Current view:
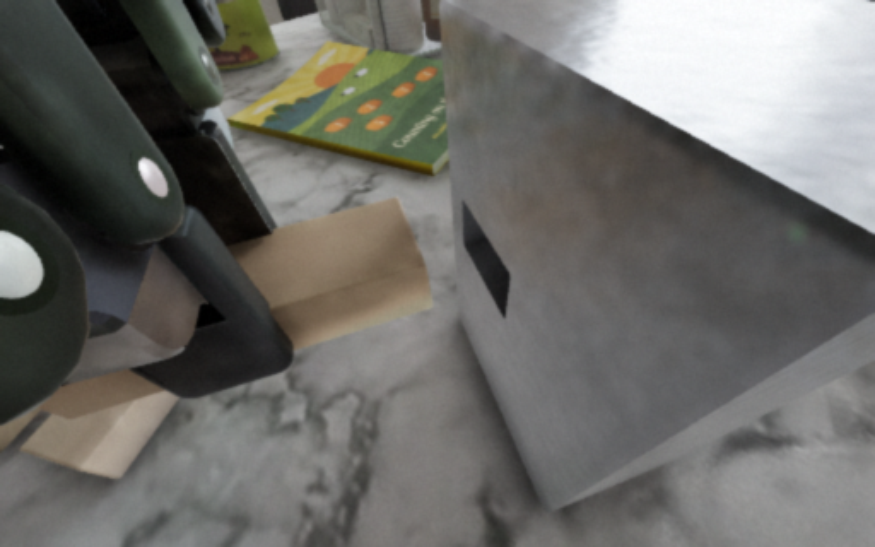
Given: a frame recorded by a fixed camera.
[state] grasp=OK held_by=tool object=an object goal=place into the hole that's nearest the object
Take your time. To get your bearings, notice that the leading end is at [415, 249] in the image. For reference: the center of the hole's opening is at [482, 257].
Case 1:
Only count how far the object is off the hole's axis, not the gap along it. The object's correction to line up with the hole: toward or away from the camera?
Toward
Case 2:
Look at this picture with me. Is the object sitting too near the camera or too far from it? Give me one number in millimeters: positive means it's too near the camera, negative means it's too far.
-3 mm
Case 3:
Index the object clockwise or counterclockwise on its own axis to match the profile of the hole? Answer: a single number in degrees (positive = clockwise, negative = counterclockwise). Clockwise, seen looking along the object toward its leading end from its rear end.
1
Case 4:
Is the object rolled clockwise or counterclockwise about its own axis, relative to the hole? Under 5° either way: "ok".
ok
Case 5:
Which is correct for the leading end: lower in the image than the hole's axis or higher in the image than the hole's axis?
higher
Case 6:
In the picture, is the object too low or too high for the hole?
It's too high in the picture.
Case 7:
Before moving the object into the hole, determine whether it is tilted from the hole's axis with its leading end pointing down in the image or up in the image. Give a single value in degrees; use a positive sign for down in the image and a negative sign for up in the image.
0
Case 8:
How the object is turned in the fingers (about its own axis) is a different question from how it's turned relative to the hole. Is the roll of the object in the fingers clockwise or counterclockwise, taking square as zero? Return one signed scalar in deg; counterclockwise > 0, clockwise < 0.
2
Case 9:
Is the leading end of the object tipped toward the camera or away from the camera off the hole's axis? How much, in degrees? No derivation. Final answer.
0°
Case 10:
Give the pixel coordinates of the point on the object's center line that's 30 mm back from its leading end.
[286, 286]
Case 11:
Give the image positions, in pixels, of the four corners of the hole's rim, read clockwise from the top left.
[462, 197], [510, 275], [504, 320], [463, 244]
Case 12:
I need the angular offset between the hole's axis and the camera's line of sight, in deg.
74°
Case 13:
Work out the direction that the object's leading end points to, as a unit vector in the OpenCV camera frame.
[0.95, -0.28, 0.13]
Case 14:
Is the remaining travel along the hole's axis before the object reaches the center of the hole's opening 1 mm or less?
no
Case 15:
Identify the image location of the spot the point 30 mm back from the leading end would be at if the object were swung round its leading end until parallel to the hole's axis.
[286, 286]
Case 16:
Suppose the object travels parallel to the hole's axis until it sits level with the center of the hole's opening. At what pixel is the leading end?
[472, 233]
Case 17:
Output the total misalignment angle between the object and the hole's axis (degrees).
0°
